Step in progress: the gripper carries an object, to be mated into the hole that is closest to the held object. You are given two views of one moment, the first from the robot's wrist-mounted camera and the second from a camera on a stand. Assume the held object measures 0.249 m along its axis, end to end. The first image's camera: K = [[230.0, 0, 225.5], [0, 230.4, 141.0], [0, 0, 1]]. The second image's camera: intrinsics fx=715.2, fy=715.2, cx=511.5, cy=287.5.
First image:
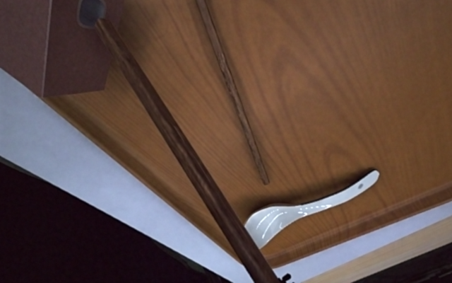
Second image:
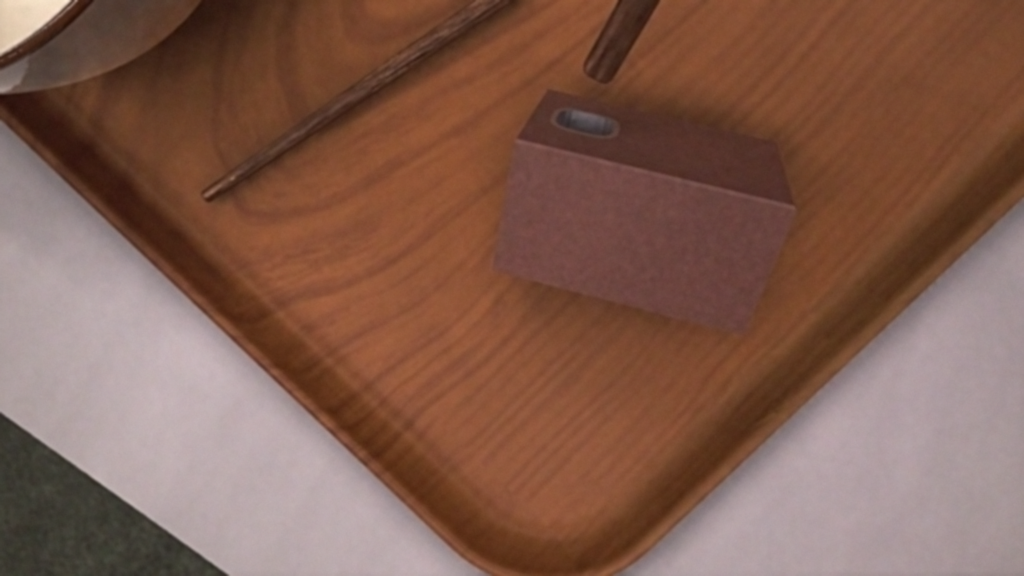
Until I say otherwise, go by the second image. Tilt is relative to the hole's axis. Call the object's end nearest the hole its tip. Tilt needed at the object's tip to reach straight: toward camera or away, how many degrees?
Toward, 15°

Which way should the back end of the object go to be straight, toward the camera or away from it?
Away from the camera, by 15°.

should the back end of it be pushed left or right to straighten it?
left

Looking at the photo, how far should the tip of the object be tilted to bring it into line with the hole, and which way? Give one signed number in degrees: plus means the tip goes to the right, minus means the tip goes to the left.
16°

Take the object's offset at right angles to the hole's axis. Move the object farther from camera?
Yes
